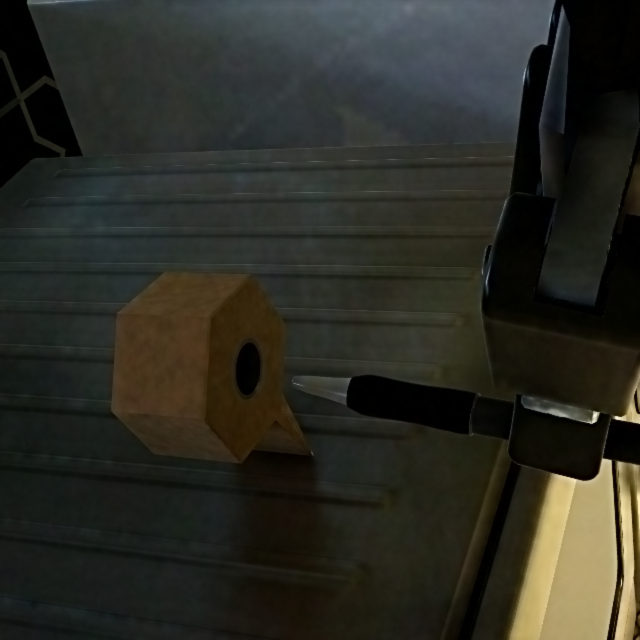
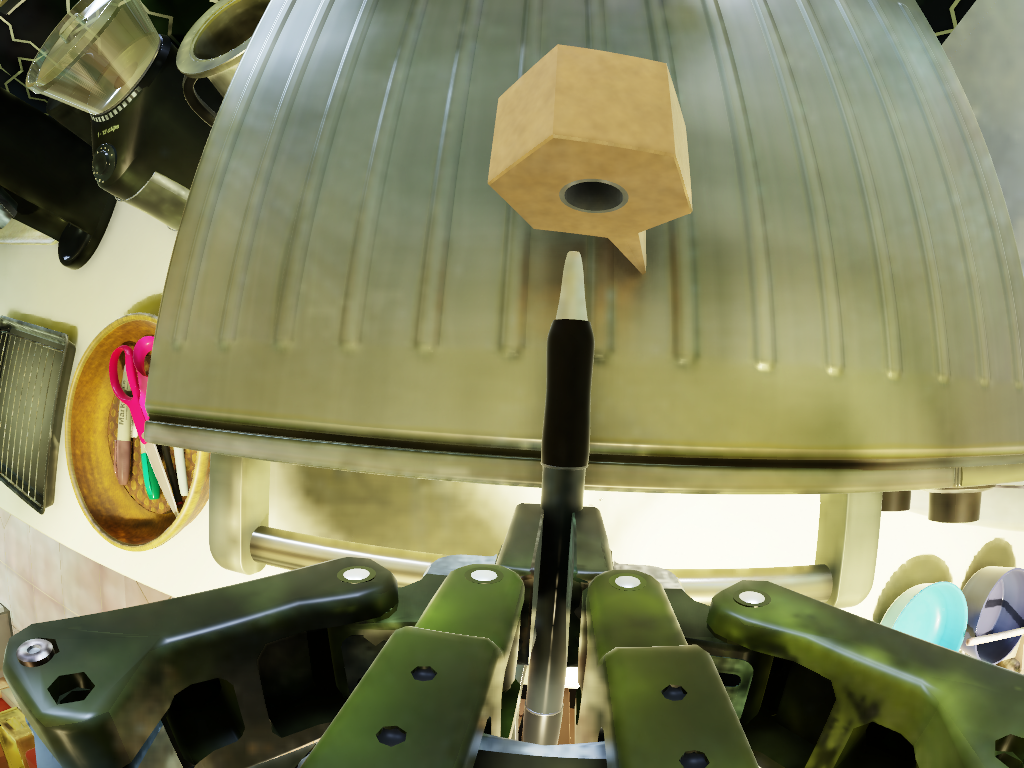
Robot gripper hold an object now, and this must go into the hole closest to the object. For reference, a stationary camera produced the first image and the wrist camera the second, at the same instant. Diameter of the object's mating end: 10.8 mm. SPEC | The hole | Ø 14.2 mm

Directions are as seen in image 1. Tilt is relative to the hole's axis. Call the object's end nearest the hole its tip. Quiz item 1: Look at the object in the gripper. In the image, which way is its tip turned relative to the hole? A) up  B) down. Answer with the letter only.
A

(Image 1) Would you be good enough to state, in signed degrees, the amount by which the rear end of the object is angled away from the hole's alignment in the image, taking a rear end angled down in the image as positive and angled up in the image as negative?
+6°

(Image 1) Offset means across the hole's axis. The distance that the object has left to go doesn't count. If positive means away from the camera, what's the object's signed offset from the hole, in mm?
-3.3 mm

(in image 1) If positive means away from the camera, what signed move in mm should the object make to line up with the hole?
+3.3 mm

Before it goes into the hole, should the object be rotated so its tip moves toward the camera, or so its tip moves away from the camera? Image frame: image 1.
It should be rotated so its tip moves away from the camera.
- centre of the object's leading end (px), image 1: (293, 381)
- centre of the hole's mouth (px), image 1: (248, 368)
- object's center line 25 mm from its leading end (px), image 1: (384, 398)
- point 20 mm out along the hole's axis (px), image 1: (315, 373)
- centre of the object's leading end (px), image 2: (573, 252)
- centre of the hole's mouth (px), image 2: (593, 196)
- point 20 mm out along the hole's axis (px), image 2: (591, 273)
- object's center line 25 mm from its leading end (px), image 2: (569, 361)
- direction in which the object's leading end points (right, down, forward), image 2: [0.05, -1.00, -0.02]
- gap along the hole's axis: 15.2 mm
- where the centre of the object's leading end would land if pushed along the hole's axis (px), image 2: (576, 195)
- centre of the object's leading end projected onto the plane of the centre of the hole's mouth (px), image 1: (241, 377)

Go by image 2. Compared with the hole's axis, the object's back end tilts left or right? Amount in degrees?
1° right

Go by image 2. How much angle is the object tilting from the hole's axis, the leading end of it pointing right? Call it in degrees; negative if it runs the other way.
-1
